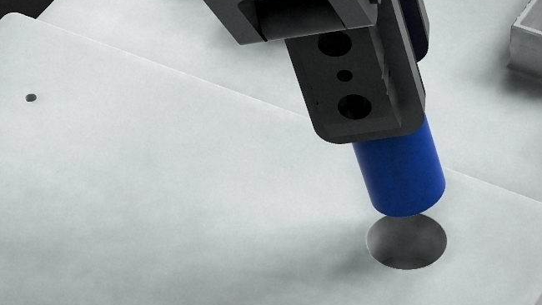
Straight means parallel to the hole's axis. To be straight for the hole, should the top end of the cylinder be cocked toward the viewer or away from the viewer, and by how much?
Toward the viewer, 2°
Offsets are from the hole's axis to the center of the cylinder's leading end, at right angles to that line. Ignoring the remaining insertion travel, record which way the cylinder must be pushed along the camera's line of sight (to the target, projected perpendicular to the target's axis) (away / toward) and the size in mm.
Toward, 3 mm
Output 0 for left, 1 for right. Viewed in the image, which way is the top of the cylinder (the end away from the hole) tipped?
0
